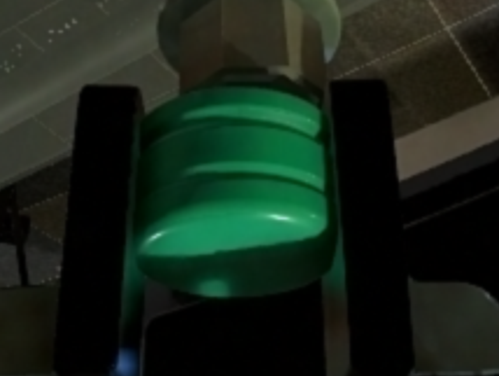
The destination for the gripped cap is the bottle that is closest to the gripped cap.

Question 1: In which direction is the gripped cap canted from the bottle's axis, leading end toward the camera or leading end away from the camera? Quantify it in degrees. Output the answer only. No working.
5 deg toward
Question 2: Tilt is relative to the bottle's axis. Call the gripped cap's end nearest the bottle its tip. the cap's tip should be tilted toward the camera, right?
no
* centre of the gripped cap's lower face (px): [235, 143]
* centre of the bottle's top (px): [253, 116]
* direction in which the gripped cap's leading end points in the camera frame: [0.01, -0.75, 0.66]
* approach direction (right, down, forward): [0.00, -0.69, 0.72]
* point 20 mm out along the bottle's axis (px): [259, 250]
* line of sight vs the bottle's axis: 52 deg
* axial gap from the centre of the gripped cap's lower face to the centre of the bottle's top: 4.1 mm
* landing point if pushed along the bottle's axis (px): [234, 118]
